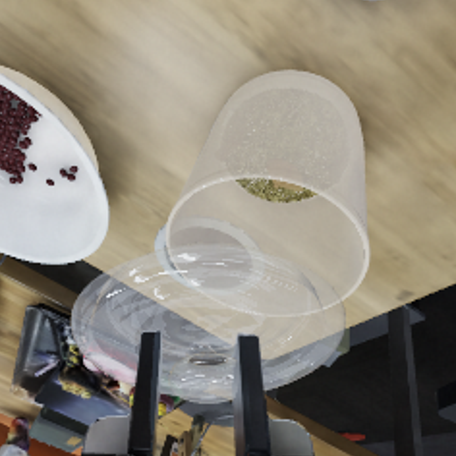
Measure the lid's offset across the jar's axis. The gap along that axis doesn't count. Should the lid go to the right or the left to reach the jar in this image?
The right
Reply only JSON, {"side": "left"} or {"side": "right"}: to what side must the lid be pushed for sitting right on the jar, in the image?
{"side": "right"}
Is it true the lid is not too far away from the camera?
Yes
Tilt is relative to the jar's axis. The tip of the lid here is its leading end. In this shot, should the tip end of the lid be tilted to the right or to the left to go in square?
It should be tilted to the right.
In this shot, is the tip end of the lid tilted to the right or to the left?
It's tilted to the left.
